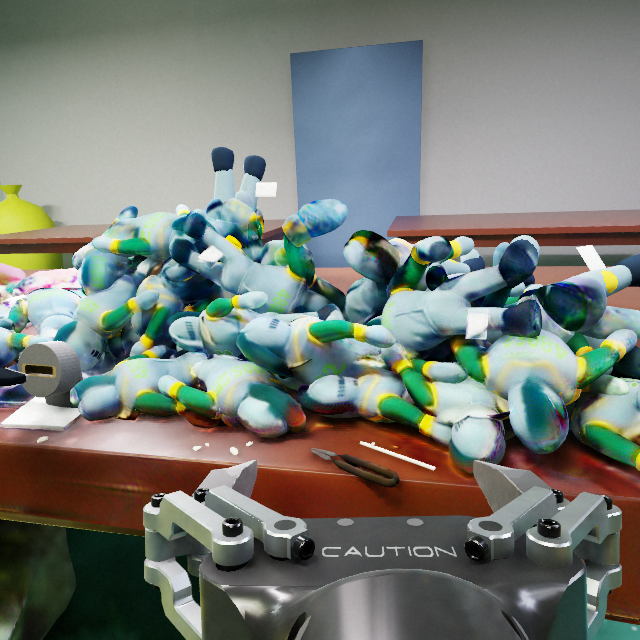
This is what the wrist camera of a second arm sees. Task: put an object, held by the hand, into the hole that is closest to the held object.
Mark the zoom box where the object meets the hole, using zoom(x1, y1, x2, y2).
zoom(0, 320, 100, 420)
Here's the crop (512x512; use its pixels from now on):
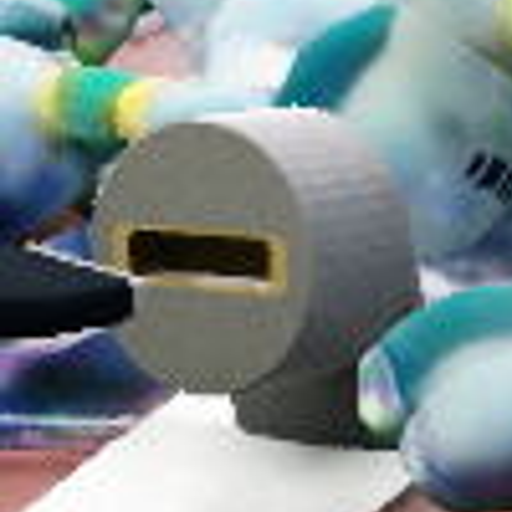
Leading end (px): (86, 278)
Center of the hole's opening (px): (198, 259)
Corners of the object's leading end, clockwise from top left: (27, 243), (149, 279), (147, 315), (24, 278)
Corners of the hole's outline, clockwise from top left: (128, 228), (270, 239), (270, 290), (129, 278)
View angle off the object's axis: 53.8°
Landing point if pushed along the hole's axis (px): (198, 258)
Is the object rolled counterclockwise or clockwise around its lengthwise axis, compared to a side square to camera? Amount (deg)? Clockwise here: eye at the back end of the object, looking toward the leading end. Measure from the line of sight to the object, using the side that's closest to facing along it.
Clockwise, 20.0°
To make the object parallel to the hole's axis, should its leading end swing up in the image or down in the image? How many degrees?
Down, 0.1°
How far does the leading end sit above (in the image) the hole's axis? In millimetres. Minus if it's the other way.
0
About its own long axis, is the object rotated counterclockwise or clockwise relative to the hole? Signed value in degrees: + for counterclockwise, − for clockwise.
-8.1
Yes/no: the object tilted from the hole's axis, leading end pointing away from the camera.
No
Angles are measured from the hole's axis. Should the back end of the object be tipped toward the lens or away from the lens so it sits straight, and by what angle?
Toward the lens, 4.0°
